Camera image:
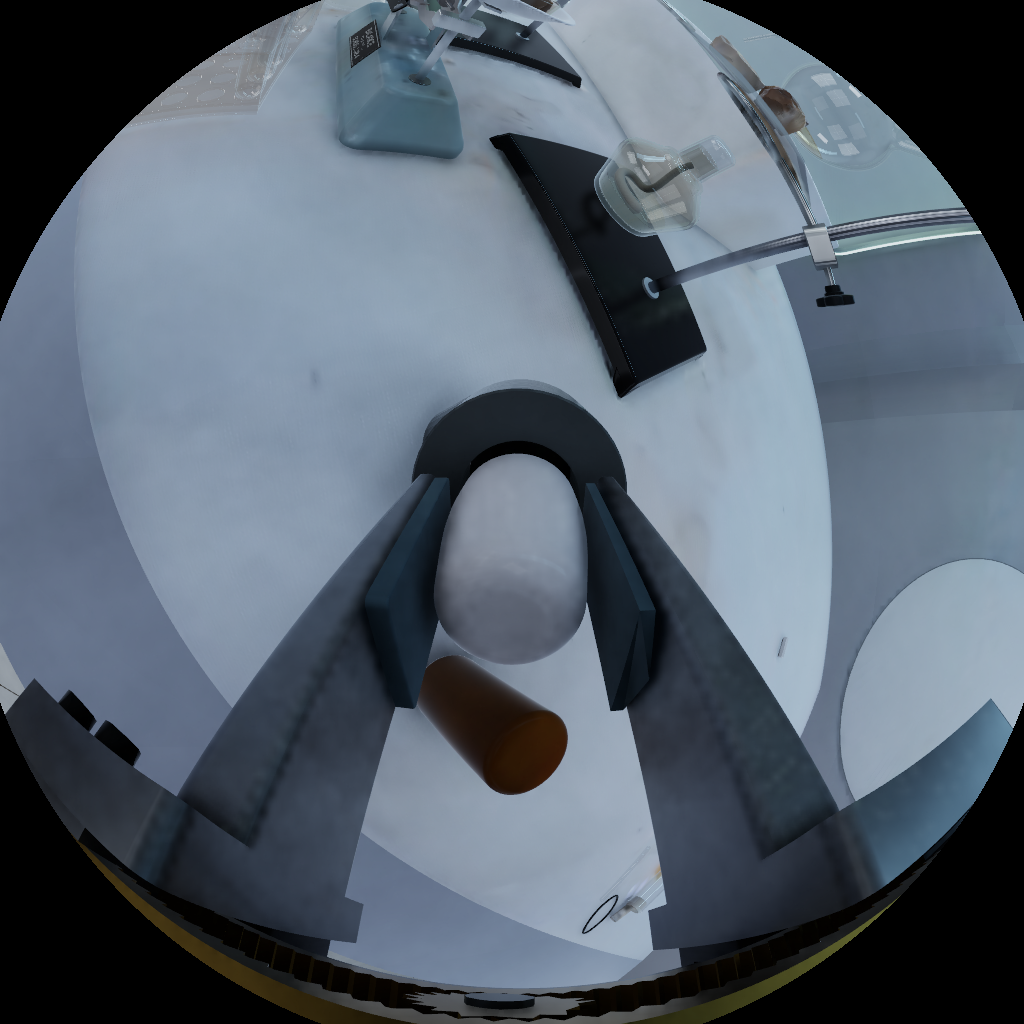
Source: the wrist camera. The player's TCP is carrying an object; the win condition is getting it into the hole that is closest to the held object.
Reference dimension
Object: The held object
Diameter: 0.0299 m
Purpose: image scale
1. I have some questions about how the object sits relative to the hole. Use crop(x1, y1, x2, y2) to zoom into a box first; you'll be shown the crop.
crop(350, 410, 680, 740)
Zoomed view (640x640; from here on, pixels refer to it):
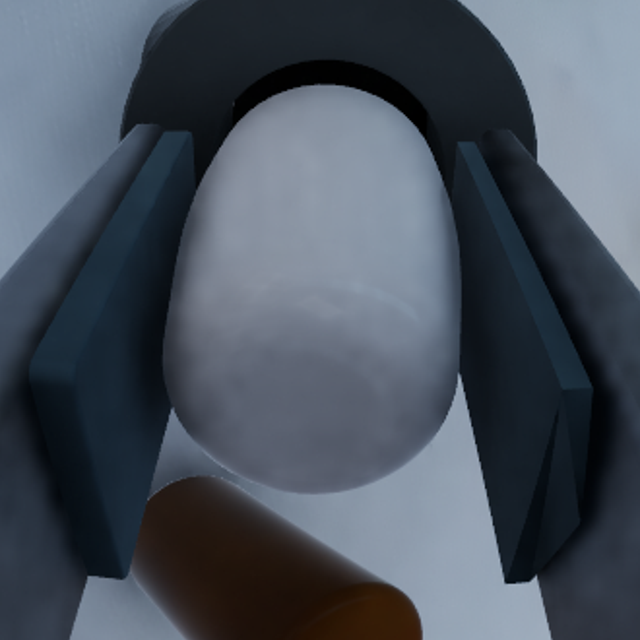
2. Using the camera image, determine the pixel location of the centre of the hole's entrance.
(326, 176)
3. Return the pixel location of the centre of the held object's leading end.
(325, 195)
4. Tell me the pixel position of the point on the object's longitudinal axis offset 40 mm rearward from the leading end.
(309, 380)
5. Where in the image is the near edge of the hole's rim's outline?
(333, 59)
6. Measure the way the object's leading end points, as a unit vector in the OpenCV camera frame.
[0.05, -0.37, 0.93]
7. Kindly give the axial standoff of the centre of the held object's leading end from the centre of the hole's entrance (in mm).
1.2 mm
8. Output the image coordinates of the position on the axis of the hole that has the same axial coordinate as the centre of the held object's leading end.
(326, 179)
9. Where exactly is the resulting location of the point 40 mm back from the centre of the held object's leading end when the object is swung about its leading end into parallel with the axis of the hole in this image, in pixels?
(314, 392)
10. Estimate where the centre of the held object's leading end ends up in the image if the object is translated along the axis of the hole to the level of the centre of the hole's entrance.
(325, 191)
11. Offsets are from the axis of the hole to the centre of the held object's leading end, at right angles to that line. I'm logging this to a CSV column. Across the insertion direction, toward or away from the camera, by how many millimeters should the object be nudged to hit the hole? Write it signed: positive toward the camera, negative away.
2.2
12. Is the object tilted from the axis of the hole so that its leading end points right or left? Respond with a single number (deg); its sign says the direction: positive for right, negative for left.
+0.7
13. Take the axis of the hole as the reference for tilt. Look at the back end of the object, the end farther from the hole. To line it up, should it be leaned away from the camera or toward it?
Away
